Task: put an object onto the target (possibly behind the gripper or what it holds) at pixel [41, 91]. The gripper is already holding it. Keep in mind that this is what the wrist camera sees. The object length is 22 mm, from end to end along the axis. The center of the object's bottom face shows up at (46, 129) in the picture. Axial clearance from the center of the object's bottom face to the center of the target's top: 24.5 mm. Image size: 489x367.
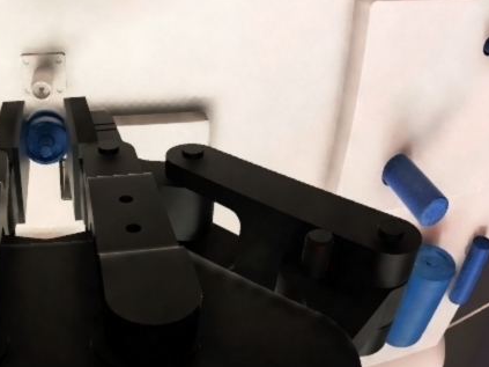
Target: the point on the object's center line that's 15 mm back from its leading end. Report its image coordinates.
(46, 143)

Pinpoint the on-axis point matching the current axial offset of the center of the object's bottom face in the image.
(37, 123)

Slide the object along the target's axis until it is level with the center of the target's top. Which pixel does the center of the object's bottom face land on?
(49, 97)

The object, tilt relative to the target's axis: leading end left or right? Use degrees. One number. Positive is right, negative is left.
-1

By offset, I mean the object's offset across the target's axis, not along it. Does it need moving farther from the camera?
No.

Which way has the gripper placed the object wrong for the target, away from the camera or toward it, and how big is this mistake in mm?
Away from the camera, 1.9 mm.

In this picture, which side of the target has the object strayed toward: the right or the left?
It has strayed toward the right.

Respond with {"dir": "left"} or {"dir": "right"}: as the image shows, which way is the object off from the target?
{"dir": "right"}

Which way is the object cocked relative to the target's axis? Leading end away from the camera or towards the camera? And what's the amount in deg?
14° away

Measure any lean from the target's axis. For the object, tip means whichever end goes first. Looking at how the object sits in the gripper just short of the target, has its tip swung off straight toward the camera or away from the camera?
Its tip has swung 14° away from the camera.

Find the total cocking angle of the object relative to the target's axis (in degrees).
14
